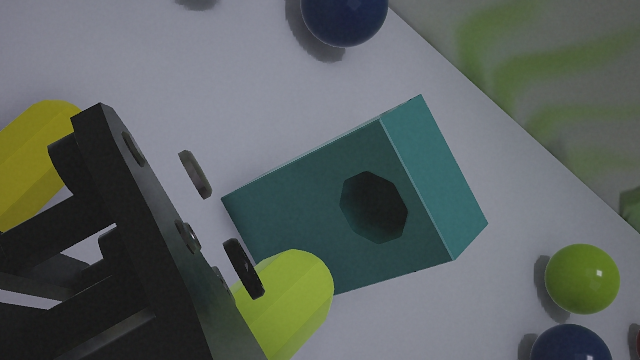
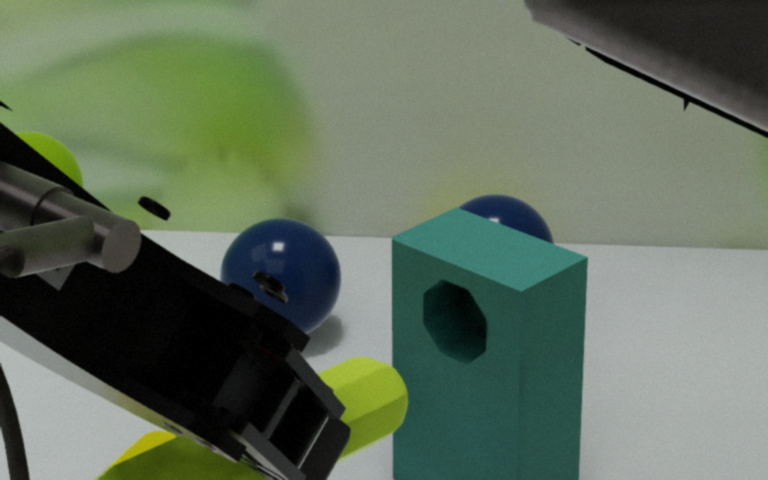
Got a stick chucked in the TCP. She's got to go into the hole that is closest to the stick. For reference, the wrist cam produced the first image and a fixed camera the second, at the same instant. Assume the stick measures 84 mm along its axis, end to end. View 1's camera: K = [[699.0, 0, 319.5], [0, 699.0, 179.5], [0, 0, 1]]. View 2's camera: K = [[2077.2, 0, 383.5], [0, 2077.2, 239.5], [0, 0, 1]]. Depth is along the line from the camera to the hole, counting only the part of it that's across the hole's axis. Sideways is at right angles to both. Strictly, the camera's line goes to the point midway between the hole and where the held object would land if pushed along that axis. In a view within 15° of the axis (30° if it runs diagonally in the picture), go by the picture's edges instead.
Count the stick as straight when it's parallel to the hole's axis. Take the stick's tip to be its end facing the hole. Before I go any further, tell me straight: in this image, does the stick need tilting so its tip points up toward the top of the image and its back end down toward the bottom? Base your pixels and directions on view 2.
Yes

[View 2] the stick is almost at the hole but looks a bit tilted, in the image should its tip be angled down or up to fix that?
its tip should be angled up.

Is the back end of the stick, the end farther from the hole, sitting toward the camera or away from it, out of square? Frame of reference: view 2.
Toward the camera

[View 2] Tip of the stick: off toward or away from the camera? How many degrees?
Away, 4°

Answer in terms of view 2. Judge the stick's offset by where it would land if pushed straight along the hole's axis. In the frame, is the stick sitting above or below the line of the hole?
Below

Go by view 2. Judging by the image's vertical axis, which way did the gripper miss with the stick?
Down
